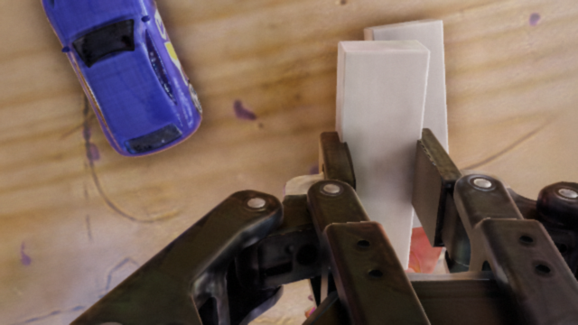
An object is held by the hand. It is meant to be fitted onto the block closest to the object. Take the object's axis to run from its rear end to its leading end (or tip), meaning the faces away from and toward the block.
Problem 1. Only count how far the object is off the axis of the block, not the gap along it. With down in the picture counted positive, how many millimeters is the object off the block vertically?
4.0 mm
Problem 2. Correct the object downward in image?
No
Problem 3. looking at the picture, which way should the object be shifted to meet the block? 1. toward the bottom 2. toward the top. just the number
2
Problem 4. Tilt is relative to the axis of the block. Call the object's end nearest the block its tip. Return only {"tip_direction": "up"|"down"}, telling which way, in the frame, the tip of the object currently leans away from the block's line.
{"tip_direction": "up"}
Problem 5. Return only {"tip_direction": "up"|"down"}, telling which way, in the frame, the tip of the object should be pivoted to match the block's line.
{"tip_direction": "down"}
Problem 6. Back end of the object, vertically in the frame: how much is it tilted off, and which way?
8°, down
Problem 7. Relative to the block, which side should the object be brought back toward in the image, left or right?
Right
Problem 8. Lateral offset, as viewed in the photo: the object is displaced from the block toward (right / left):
Left
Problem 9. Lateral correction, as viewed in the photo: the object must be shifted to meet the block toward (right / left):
Right
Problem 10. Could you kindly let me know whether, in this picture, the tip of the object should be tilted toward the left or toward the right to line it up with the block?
The tip should be tilted toward the left.
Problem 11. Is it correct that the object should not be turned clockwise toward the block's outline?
Yes
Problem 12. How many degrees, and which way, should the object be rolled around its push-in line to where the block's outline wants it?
7° counterclockwise.
